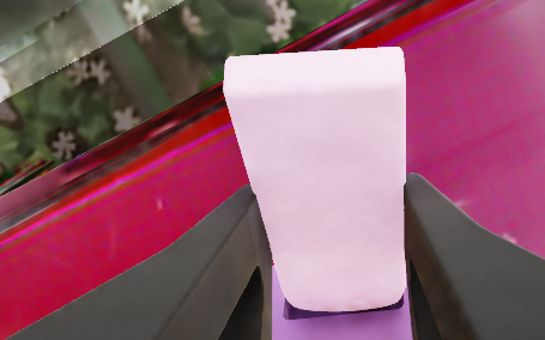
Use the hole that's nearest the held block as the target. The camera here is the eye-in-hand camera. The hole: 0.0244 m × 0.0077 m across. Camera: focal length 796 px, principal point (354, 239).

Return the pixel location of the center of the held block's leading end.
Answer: (346, 298)
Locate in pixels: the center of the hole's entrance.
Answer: (343, 302)
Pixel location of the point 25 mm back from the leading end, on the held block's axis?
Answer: (337, 233)
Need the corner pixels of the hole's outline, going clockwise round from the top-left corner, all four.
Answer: (285, 296), (402, 284), (404, 308), (282, 320)
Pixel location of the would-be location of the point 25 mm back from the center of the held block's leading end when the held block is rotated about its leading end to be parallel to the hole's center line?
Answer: (328, 192)
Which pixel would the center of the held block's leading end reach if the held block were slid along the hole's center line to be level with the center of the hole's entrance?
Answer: (347, 303)
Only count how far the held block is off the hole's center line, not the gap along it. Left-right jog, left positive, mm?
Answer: 0.8 mm
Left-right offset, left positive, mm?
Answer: -0.8 mm
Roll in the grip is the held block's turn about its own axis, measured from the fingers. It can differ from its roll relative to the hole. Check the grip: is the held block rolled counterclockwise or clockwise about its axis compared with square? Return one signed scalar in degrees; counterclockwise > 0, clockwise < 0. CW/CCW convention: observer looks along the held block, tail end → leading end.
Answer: -1
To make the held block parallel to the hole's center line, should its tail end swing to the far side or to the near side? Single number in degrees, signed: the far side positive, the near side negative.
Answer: 25
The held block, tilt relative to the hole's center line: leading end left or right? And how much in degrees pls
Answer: 1° left
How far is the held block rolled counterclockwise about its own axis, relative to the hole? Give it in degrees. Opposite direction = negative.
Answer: -1
